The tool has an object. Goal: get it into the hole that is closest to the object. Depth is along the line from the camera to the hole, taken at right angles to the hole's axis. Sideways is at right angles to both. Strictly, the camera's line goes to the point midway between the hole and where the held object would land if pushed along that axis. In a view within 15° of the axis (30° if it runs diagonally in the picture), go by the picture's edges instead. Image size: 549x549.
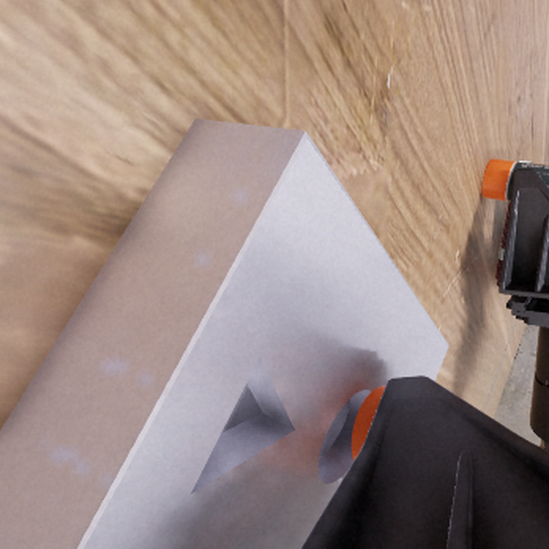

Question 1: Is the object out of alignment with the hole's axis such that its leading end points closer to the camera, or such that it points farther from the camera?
farther

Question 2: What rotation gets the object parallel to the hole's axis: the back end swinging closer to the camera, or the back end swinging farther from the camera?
farther

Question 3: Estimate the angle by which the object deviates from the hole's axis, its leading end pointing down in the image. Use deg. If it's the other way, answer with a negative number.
+9

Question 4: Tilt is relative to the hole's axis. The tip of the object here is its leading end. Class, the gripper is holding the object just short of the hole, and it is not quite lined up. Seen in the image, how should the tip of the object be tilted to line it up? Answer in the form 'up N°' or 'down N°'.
up 9°
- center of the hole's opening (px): [349, 435]
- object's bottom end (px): [377, 428]
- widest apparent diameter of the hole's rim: 103 px
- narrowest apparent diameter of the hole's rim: 39 px

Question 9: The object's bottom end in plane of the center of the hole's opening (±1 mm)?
no
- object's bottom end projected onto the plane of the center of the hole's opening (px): [357, 418]
